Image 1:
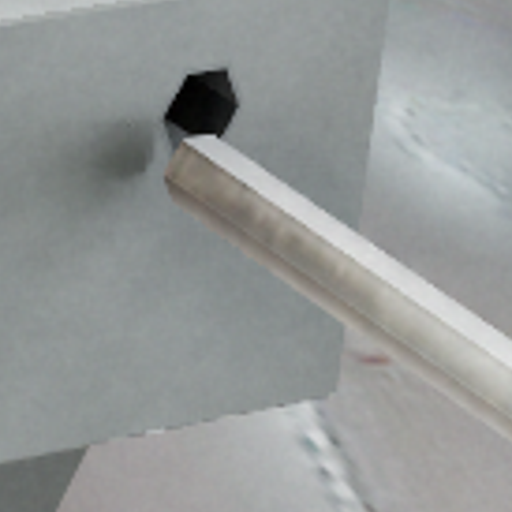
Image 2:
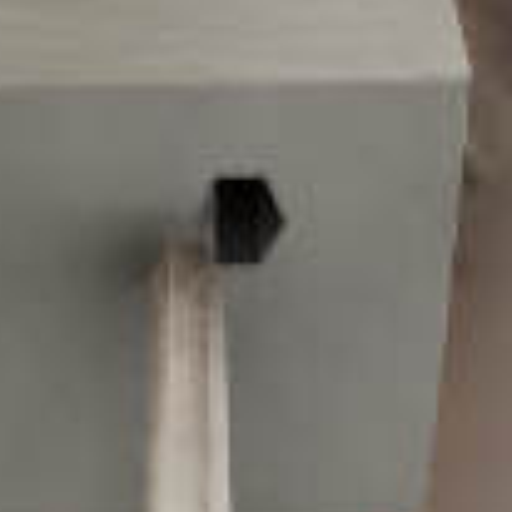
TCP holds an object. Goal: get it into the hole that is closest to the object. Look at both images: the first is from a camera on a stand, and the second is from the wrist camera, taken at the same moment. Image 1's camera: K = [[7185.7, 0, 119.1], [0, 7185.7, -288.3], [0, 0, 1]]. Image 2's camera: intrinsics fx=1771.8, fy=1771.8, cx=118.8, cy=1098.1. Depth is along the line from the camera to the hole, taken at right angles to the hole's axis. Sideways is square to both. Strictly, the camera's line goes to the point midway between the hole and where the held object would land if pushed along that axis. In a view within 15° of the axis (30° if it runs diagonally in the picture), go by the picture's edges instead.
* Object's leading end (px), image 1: (191, 167)
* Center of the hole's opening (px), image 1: (200, 112)
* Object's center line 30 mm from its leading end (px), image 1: (436, 338)
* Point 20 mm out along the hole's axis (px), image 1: (357, 216)
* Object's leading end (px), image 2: (187, 274)
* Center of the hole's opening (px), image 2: (239, 222)
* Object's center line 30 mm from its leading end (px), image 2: (188, 487)
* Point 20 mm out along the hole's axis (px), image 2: (240, 342)
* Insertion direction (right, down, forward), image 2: [0.04, -0.76, 0.65]
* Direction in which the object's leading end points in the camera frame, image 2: [0.02, -0.78, 0.63]
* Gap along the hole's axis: 5 mm
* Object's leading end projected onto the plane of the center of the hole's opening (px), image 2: (187, 246)
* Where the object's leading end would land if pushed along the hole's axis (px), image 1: (154, 142)

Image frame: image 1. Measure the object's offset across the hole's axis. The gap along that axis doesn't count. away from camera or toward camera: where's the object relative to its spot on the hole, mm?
toward camera, 2 mm

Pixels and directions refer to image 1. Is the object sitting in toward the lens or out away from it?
in

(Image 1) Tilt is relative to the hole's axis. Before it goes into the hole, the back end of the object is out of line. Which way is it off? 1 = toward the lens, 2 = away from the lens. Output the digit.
2

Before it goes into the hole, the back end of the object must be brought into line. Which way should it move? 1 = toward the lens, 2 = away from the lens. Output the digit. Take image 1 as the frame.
1

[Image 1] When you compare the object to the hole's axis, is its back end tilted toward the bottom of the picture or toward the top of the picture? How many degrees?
Down, 0.7°
